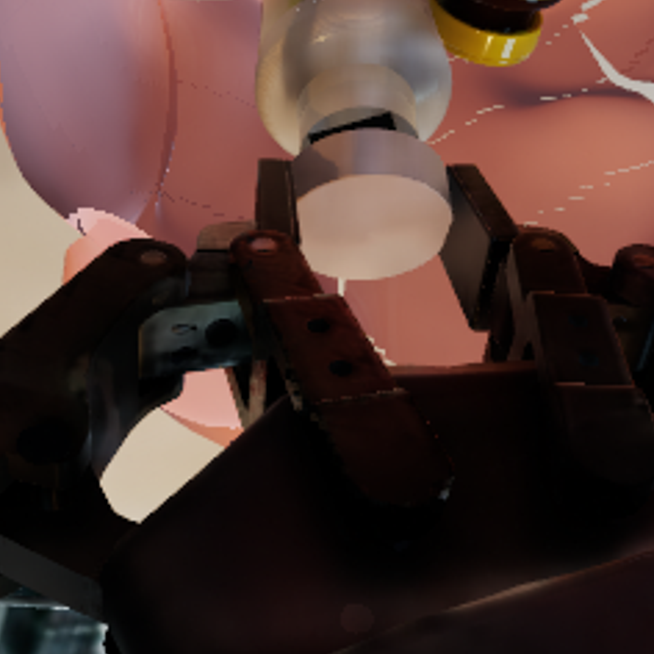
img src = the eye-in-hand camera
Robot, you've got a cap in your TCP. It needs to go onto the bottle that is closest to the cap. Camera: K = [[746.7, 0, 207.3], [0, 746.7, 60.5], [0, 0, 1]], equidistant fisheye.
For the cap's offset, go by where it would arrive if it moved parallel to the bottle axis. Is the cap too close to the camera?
Yes.
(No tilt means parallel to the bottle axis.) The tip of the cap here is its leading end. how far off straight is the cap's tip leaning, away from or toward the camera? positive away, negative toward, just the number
-4°
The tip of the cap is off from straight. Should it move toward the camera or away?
away
